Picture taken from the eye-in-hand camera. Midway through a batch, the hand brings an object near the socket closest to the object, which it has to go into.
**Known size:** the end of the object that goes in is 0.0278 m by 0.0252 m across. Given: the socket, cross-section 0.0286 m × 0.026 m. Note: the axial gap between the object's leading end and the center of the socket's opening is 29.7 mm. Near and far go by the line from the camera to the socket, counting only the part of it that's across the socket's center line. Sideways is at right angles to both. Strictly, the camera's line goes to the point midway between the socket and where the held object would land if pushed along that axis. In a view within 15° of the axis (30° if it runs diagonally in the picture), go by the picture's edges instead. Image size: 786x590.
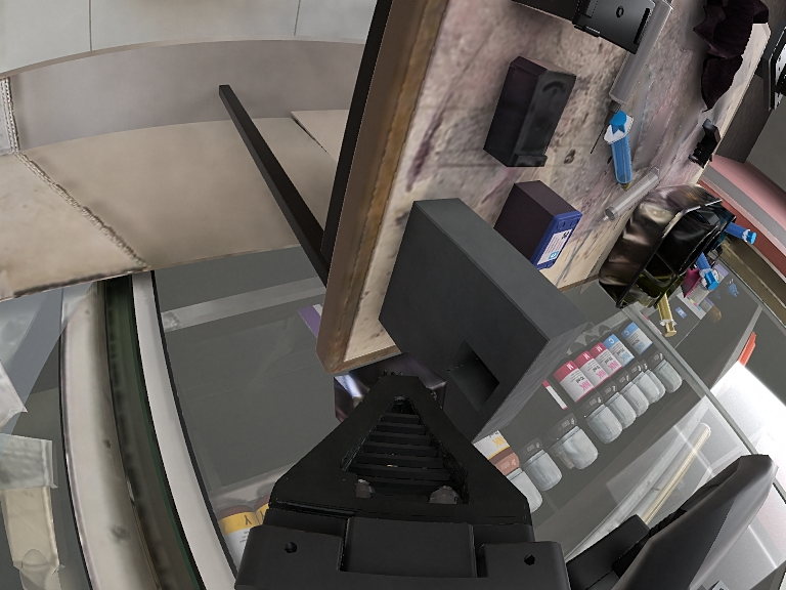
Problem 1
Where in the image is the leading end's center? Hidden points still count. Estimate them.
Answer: (424, 388)

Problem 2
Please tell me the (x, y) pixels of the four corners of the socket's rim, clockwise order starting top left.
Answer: (464, 338), (499, 382), (478, 412), (446, 371)

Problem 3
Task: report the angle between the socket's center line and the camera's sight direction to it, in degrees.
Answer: 52°

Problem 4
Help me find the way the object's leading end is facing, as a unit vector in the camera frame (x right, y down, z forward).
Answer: [0.82, -0.19, 0.54]

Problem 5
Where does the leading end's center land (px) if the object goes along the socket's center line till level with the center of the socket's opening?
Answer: (472, 368)

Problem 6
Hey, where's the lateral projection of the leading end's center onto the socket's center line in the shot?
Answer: (423, 396)

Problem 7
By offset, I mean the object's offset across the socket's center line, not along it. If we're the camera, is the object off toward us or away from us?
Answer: toward us

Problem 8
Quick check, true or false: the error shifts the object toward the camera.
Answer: True

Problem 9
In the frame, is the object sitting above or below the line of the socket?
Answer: Above

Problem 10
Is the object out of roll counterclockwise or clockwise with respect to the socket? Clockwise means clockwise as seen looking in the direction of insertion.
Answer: counterclockwise

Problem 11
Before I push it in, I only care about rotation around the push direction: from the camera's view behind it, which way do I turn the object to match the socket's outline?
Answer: Clockwise

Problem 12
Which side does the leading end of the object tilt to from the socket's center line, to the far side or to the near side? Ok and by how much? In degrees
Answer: far side, 1°
